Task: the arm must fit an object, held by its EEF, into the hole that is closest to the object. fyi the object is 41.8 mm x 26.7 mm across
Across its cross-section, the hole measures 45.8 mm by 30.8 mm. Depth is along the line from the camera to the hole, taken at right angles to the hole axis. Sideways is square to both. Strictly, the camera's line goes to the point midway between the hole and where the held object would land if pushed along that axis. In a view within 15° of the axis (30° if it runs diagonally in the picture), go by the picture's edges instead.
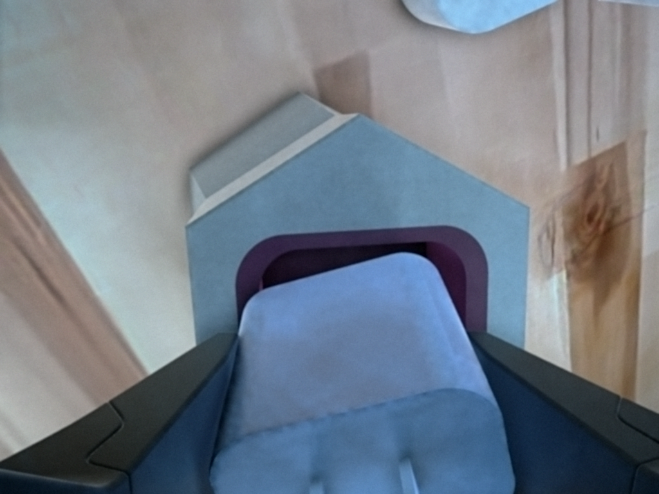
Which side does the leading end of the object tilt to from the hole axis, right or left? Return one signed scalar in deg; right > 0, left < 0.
9
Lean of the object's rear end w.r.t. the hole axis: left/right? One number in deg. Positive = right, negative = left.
-9
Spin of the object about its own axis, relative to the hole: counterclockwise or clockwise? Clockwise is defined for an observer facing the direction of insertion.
Counterclockwise
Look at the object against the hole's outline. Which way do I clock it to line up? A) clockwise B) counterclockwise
A
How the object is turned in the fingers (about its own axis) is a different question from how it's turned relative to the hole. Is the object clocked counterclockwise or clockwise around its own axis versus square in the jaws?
Counterclockwise
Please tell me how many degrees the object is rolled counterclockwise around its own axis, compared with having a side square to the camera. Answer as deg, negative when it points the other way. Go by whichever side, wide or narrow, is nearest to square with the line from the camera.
10
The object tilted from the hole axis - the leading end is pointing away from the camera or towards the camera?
Towards
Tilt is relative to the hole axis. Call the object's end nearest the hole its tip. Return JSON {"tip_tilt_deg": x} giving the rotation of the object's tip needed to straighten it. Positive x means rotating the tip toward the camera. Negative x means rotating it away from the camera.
{"tip_tilt_deg": -9}
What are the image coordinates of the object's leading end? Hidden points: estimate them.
[347, 325]
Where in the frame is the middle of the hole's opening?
[365, 313]
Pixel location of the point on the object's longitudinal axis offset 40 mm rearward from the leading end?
[362, 469]
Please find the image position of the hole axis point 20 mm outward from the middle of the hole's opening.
[383, 347]
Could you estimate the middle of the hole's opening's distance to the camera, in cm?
12.9 cm
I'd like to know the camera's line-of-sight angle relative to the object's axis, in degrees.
32°
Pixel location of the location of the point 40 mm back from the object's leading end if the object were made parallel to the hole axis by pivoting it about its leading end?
[386, 422]
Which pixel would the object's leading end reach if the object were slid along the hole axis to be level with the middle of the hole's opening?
[343, 314]
